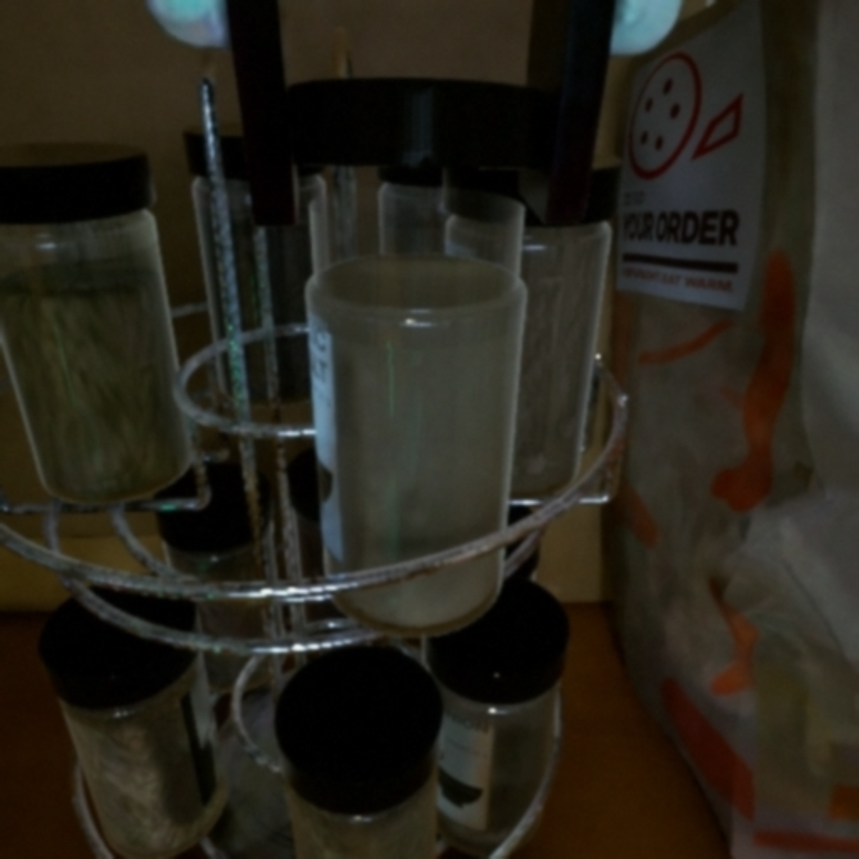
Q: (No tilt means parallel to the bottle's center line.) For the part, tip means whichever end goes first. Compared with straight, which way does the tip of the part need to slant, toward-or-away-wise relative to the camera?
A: Away from the camera

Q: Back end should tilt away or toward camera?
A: toward

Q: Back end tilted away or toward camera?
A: away
